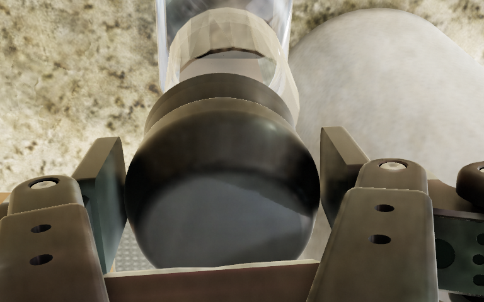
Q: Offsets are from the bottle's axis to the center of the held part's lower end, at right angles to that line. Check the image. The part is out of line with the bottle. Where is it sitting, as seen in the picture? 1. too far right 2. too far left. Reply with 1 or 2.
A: 2
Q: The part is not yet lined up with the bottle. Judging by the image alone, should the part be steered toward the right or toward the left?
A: Toward the right
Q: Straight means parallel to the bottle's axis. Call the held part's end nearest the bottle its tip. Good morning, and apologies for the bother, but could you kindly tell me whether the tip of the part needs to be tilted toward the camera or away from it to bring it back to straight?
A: Away
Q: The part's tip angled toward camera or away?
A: toward
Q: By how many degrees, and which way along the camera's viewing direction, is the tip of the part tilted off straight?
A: 2° toward the camera
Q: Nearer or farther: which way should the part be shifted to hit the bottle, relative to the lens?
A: Nearer
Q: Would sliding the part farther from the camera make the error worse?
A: Yes
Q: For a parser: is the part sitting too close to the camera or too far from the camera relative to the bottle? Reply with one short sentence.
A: It is too far from the camera.
